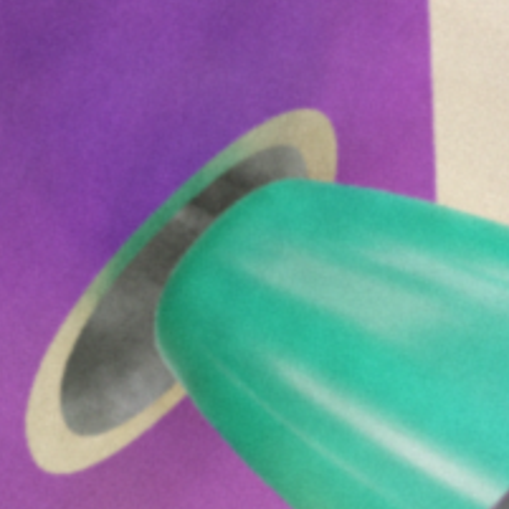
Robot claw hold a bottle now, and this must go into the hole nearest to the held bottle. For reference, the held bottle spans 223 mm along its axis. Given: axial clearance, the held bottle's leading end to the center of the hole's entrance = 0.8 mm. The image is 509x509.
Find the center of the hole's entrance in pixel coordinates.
(188,289)

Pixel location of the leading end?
(209,253)

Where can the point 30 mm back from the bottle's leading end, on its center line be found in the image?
(423,379)

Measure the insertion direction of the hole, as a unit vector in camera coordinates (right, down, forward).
[-0.76, -0.46, 0.46]

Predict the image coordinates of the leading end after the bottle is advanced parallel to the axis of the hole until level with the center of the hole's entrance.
(204,250)

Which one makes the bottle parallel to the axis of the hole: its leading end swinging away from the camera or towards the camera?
Away

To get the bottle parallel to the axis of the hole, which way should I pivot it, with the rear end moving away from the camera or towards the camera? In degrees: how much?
Towards, 3.4°

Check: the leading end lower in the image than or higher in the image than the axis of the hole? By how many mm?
Higher, 4.8 mm

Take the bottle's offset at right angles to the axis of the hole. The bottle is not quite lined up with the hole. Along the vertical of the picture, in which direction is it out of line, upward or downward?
Upward

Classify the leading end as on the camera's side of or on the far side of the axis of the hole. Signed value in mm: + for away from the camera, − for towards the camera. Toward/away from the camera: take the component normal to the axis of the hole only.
-1.5

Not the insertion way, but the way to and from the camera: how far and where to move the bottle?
1.5 mm farther from the camera

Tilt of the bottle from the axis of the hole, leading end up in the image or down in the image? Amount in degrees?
Up, 0.5°
